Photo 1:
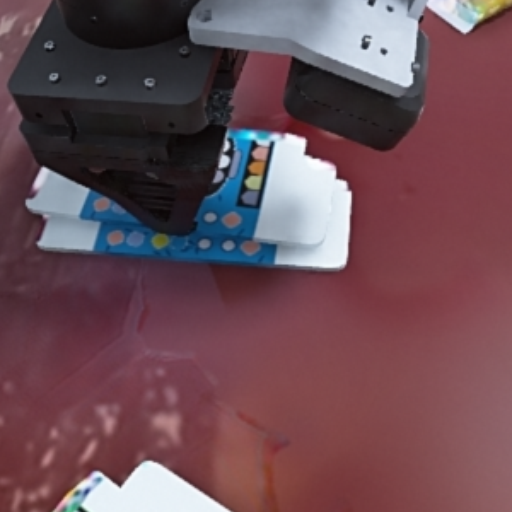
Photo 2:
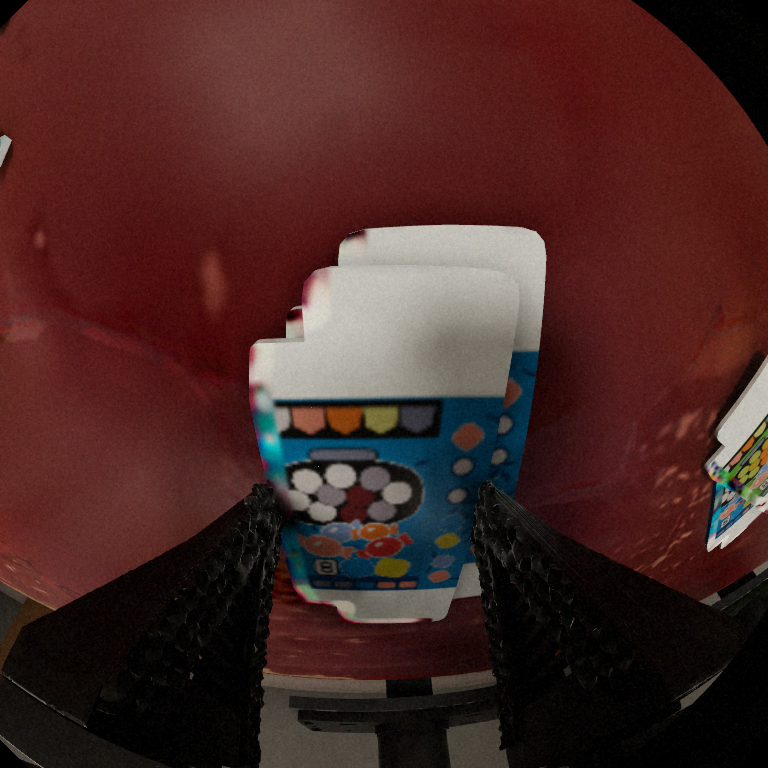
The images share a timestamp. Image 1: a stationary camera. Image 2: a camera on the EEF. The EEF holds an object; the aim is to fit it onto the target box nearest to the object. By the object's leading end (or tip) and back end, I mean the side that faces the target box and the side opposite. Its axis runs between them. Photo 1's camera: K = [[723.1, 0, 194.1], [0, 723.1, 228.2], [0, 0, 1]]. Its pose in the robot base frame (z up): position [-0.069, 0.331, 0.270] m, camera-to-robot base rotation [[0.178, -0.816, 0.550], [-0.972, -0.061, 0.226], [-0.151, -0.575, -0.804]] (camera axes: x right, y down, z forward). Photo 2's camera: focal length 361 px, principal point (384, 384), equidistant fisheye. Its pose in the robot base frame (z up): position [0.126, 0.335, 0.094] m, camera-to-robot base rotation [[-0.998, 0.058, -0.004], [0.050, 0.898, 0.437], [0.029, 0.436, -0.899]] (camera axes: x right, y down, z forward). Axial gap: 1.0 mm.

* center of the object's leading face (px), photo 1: (182, 177)
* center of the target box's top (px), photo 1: (193, 201)
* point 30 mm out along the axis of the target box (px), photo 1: (182, 156)
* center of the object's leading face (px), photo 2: (375, 511)
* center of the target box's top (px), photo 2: (417, 488)
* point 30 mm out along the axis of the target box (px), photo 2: (430, 576)
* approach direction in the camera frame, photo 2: [-0.03, -0.44, 0.90]
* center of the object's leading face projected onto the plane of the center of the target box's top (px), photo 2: (375, 509)
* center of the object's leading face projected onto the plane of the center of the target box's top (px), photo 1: (182, 178)
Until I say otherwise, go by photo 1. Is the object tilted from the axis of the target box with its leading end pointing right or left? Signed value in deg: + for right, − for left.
0
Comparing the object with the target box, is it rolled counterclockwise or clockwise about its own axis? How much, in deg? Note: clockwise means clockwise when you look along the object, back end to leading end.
clockwise, 4 deg
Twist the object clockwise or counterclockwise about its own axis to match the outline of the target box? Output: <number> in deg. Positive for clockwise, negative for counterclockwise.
-4
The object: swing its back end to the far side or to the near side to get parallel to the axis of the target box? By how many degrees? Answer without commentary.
0 deg
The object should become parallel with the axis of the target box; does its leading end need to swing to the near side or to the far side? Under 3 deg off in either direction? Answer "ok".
ok
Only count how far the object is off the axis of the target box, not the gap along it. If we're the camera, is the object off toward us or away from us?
away from us
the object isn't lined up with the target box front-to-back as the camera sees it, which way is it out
back, away from the camera
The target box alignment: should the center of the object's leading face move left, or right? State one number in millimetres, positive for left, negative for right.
-2.3
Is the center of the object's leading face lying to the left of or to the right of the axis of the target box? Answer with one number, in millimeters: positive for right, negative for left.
-2.3
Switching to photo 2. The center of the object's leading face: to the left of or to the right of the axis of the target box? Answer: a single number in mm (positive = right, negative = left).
-12.4
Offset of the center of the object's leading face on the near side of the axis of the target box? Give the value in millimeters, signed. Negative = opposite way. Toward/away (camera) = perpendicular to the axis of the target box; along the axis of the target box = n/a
-7.1
